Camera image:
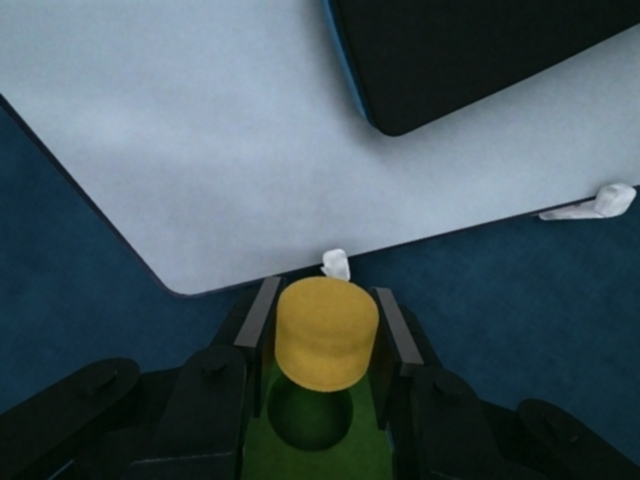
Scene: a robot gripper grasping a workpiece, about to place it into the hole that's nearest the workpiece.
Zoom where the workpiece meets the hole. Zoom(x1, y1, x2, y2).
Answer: zoom(170, 200, 450, 480)
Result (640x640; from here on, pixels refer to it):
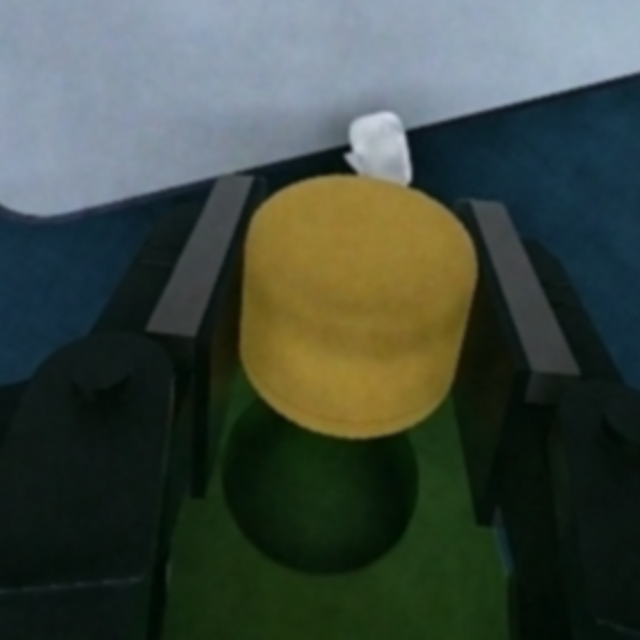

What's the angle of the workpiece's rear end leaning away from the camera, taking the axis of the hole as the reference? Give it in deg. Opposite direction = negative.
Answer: 0

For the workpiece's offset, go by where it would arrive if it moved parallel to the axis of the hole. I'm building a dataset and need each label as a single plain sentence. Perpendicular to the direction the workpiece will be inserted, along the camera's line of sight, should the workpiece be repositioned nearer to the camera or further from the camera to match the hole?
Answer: It should be repositioned further from the camera.

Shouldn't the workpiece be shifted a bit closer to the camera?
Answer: No

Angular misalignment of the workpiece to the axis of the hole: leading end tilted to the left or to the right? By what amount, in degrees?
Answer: 2° right
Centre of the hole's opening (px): (321, 462)
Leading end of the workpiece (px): (348, 339)
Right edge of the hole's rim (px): (419, 485)
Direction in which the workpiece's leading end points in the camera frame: [-0.10, 0.90, 0.43]
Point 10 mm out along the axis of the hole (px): (328, 424)
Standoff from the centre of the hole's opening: 33.1 mm
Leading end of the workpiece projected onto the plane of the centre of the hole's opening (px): (321, 483)
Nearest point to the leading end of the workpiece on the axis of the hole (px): (347, 320)
